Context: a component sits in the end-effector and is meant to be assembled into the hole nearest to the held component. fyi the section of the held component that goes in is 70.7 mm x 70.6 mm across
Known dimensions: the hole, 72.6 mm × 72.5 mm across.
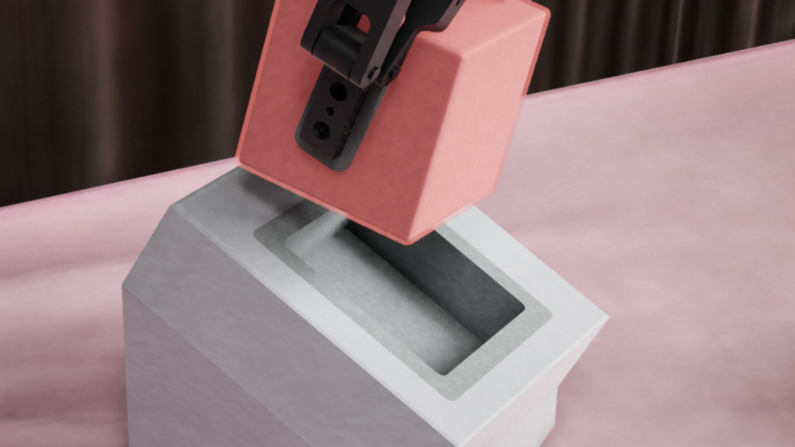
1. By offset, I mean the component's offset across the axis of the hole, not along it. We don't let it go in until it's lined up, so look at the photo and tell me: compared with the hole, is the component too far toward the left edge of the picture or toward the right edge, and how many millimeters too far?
Toward the left edge, 30.4 mm
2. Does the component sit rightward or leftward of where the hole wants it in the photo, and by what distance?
Leftward, 30.4 mm
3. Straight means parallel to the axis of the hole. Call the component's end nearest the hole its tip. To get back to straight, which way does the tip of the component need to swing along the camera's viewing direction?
Away from the camera
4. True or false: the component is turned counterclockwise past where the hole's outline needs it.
False
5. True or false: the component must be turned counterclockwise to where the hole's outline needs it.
True
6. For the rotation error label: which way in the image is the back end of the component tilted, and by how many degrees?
Left, 16°
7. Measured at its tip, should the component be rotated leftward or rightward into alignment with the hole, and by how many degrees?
Leftward, 16°
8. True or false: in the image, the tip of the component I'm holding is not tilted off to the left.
True
